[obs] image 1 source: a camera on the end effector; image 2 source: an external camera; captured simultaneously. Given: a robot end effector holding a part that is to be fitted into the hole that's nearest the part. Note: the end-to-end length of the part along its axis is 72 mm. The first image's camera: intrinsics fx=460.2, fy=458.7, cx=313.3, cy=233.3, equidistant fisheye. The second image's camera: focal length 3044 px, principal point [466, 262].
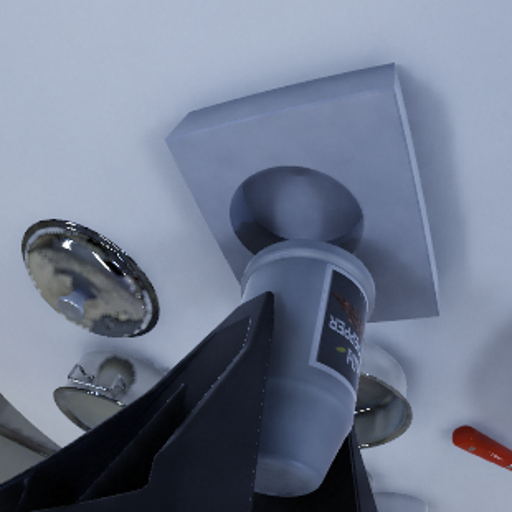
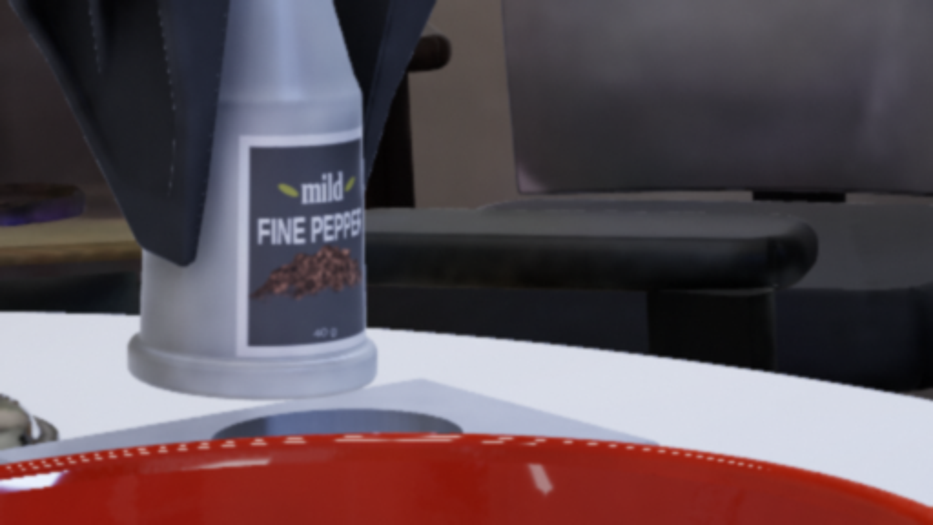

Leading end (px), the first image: [308, 289]
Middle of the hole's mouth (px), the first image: [295, 223]
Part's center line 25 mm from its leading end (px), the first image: [296, 342]
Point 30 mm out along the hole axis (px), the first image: [276, 282]
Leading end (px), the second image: [252, 375]
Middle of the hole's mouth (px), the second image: [337, 436]
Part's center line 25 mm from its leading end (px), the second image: [255, 239]
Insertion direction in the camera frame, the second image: [0.03, 0.99, 0.17]
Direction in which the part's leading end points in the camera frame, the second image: [-0.03, 0.99, 0.17]
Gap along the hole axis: 15 mm
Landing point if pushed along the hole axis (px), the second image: [255, 453]
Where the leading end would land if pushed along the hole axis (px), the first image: [315, 261]

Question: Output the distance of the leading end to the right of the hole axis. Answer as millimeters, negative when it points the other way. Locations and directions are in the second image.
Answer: -15

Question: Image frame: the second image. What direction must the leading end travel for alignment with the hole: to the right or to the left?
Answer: Right

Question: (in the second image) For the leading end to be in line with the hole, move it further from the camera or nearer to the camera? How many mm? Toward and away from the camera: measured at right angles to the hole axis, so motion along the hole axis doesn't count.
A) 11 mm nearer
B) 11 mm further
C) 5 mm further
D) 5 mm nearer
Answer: B

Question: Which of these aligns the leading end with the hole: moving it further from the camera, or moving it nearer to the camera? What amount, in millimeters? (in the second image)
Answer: 11 mm further

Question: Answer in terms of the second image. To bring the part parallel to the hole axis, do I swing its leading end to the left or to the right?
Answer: Right

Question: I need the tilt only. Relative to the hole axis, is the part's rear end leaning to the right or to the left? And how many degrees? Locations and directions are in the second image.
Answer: 4° right
